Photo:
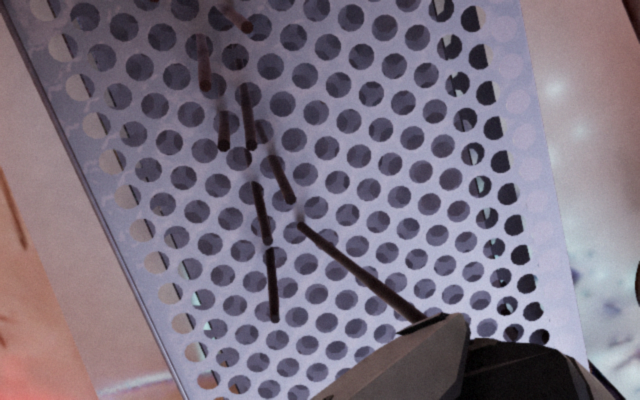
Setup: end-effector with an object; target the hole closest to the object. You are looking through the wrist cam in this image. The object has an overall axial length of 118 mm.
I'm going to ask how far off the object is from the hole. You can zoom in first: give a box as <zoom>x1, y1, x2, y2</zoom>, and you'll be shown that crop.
<zoom>260, 190, 380, 310</zoom>
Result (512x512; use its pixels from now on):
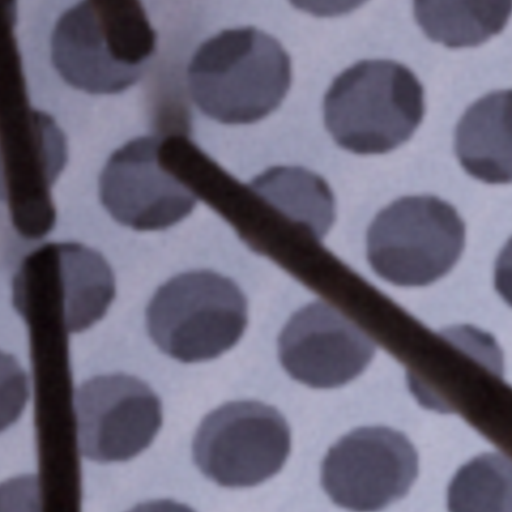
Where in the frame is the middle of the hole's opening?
(151, 183)
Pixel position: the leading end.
(176, 155)
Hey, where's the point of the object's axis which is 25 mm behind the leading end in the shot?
(263, 224)
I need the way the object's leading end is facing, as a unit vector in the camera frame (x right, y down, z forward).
[-0.26, -0.15, 0.95]
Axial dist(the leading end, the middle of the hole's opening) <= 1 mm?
Yes
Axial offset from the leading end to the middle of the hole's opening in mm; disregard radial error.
0.9 mm
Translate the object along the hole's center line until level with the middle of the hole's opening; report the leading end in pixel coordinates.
(175, 151)
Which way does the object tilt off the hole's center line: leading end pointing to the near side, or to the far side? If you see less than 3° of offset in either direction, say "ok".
Far side
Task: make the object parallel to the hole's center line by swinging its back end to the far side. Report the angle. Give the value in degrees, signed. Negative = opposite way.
9
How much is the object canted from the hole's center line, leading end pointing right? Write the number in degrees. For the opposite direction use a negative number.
-9
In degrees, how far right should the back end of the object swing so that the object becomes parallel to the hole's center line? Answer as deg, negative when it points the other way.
-9
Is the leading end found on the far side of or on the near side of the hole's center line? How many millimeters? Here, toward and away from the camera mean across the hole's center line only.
1.9 mm to the near side
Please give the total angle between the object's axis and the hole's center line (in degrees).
13
